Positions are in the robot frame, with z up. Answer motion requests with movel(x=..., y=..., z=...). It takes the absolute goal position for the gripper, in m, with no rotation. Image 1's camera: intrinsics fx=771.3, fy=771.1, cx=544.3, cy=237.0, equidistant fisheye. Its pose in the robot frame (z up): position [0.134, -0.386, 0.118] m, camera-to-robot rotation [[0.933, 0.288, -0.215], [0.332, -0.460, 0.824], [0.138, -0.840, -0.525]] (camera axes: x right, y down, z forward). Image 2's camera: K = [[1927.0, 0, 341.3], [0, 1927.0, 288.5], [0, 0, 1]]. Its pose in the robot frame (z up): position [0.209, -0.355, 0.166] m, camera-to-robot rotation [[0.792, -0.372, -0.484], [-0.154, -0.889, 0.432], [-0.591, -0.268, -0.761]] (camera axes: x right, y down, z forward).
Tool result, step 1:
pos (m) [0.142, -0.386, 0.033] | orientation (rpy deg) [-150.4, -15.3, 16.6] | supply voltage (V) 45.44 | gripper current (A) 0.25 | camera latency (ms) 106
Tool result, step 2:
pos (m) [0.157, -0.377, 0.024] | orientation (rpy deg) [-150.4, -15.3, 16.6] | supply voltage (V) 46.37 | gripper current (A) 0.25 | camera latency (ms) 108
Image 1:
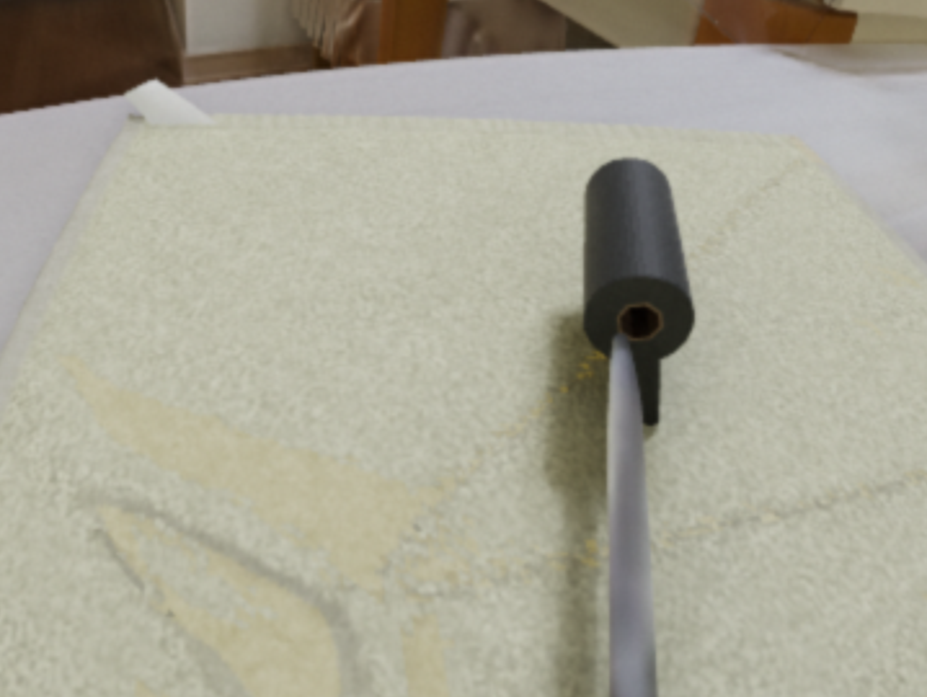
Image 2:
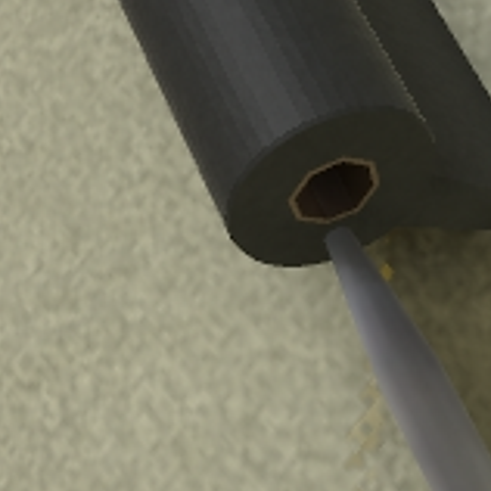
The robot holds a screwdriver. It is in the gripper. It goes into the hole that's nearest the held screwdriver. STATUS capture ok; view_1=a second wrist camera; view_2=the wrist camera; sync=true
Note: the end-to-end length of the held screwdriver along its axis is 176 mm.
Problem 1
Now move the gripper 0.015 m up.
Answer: movel(x=0.157, y=-0.377, z=0.039)

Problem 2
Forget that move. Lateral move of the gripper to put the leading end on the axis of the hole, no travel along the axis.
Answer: movel(x=0.160, y=-0.376, z=0.027)
